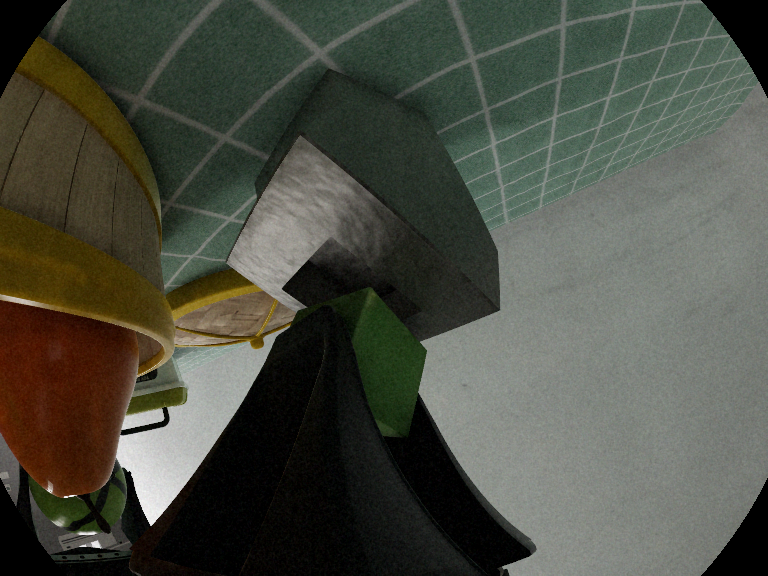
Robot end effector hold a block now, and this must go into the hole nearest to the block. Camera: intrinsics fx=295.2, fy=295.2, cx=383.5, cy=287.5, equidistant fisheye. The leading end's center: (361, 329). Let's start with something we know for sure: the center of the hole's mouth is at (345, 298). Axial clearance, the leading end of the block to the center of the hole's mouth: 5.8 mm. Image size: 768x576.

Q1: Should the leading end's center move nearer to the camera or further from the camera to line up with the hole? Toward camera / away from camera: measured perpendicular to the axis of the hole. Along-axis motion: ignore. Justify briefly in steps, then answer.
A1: Leading end at (361, 329), hole at (345, 298)
Gap along the axis ≈ 5.8 mm
Pushed straight in, it lands at (366, 316)
Its miss has a component of 9.3 px further from the camera
Scale that way ≈ 1.63 px/mm
Offset = 9.3 / 1.63 = 5.7 mm
Answer: nearer

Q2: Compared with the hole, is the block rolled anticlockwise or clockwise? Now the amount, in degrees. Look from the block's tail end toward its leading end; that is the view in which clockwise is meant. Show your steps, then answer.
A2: Across its leading end, its midline runs from (329, 297) to (388, 355)
Matched to the hole, that would run from (321, 301) to (396, 353)
So it's rolled about 14° clockwise
Answer: clockwise, 14°

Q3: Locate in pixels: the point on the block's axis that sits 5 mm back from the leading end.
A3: (357, 341)

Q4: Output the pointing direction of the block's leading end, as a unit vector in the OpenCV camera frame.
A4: [0.25, -0.71, 0.65]

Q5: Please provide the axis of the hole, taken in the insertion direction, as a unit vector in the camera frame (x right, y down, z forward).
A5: [0.24, -0.73, 0.64]

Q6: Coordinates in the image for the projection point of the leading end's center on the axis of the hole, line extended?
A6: (340, 311)
